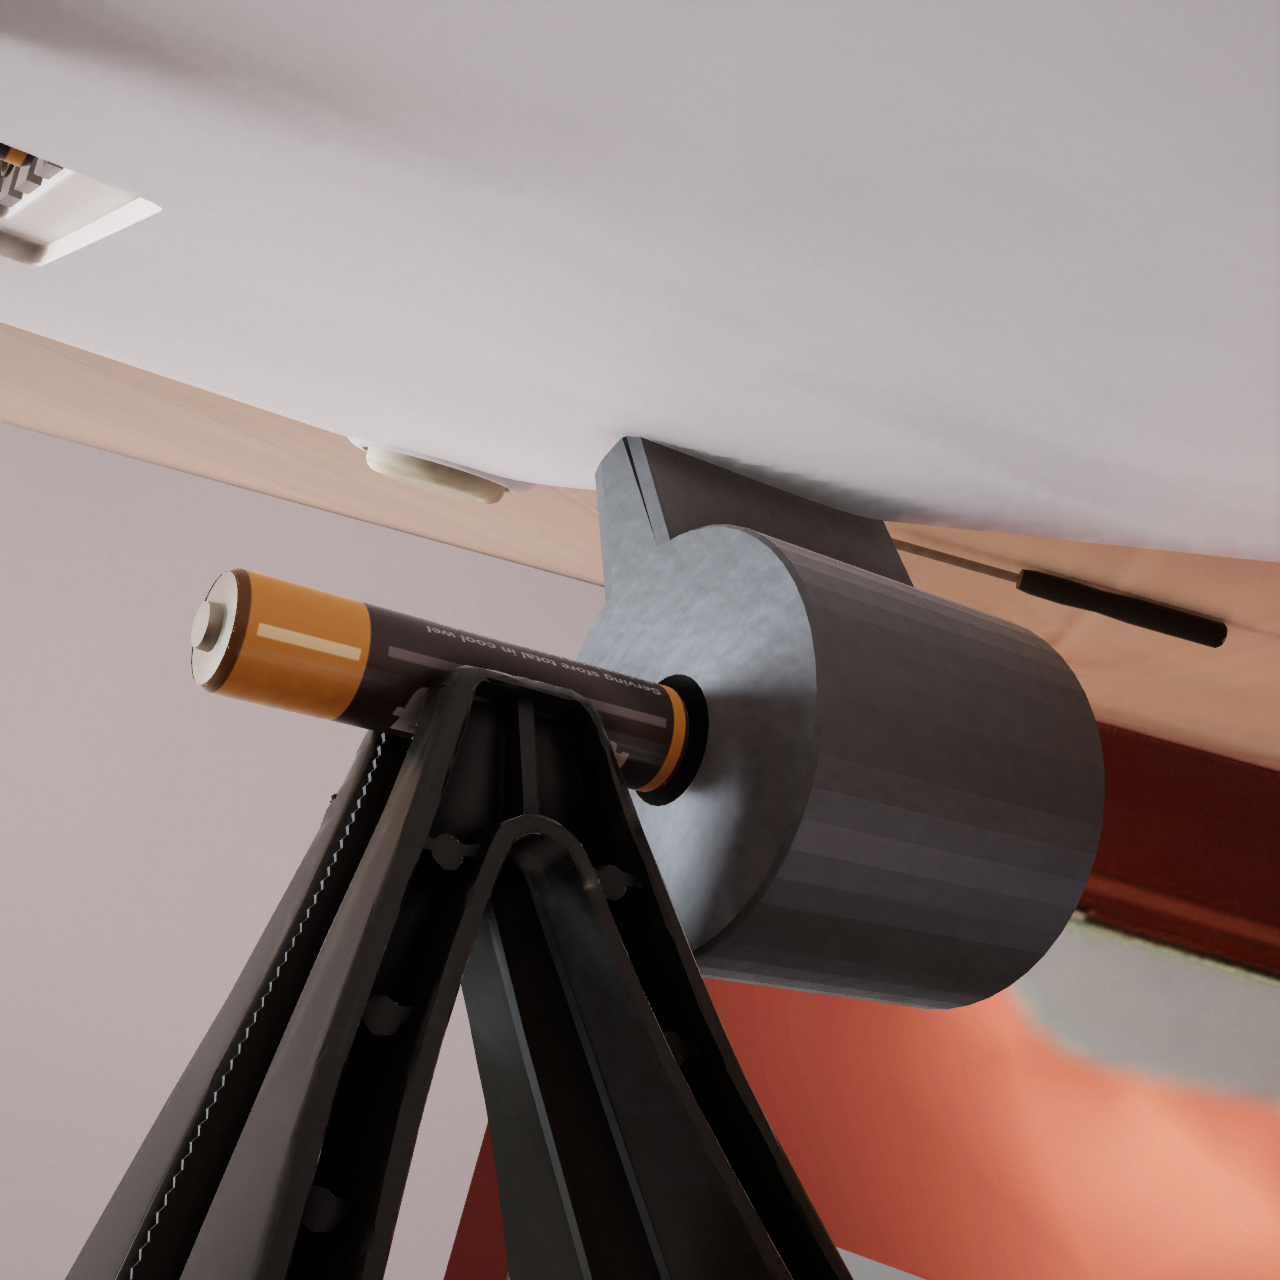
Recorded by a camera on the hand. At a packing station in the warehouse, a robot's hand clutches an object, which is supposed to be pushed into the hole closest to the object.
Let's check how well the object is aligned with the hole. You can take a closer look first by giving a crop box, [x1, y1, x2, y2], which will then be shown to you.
[280, 410, 930, 1060]
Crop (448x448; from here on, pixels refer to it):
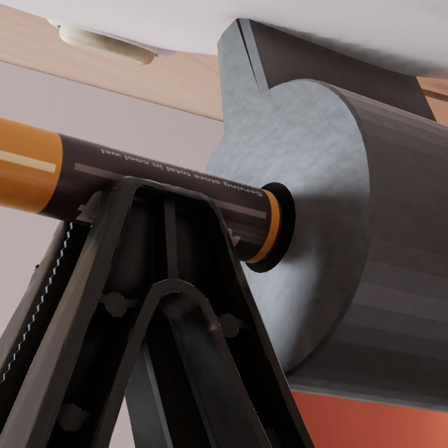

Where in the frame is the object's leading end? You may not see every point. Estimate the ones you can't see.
(262, 227)

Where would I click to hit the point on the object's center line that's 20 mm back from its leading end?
(135, 195)

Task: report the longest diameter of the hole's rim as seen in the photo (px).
93

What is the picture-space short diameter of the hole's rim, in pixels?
53

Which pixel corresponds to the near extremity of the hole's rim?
(293, 233)

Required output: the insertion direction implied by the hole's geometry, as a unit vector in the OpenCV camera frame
[0.81, 0.23, 0.54]

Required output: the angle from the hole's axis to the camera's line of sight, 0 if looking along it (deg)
55

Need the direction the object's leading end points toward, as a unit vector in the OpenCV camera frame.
[0.81, 0.24, 0.54]

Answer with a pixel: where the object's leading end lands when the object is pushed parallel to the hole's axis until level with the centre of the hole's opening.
(279, 231)

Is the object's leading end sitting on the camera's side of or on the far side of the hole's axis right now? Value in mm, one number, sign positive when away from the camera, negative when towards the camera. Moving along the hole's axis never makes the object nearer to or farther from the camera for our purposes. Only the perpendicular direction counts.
-3.2

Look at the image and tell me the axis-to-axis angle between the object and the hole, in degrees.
0
